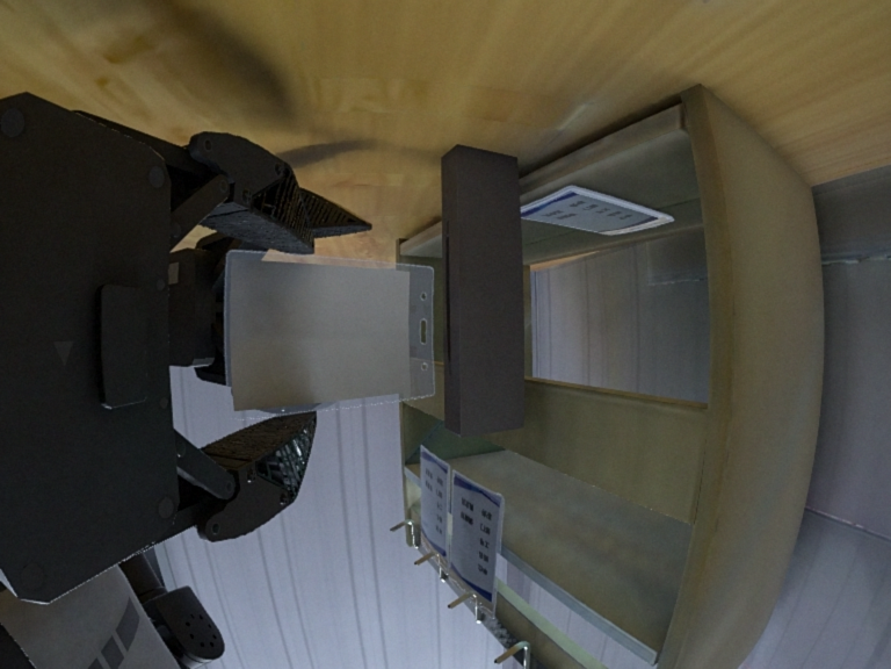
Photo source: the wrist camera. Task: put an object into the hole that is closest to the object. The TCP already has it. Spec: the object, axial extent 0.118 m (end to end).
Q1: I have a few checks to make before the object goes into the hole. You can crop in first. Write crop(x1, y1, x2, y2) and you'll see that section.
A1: crop(240, 210, 540, 510)
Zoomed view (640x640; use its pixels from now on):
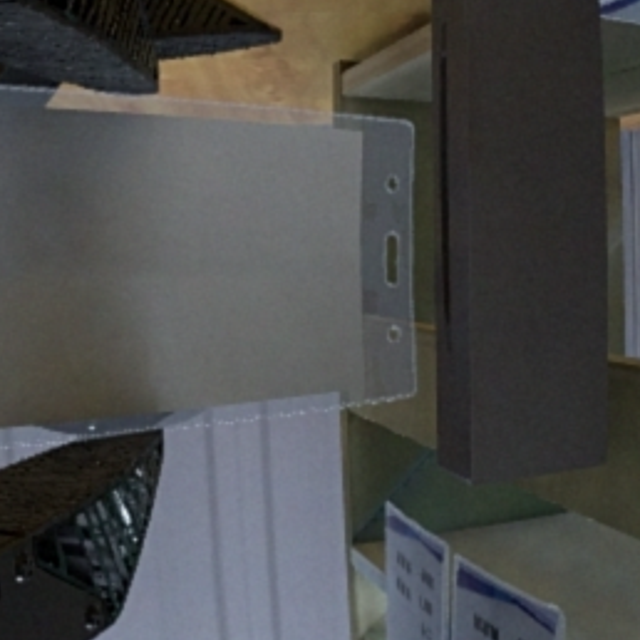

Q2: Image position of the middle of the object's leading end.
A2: (413,259)

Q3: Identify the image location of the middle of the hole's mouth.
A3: (444,185)

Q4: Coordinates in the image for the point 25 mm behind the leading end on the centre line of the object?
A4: (337,260)

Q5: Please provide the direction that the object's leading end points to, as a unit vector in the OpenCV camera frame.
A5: [0.75, -0.02, 0.66]

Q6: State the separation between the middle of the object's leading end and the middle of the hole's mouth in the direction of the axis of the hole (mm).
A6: 9

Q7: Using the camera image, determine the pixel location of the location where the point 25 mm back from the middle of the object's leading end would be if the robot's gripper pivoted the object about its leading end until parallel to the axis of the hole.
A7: (325,260)

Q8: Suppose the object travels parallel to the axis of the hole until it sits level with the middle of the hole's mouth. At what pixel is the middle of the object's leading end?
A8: (442,258)

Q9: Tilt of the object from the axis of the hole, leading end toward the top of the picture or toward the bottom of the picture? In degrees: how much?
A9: 1° down

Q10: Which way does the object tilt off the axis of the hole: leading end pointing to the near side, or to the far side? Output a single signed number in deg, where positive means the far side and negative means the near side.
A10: +16

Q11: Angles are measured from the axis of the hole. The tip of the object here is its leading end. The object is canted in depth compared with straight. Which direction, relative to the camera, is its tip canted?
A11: Away from the camera
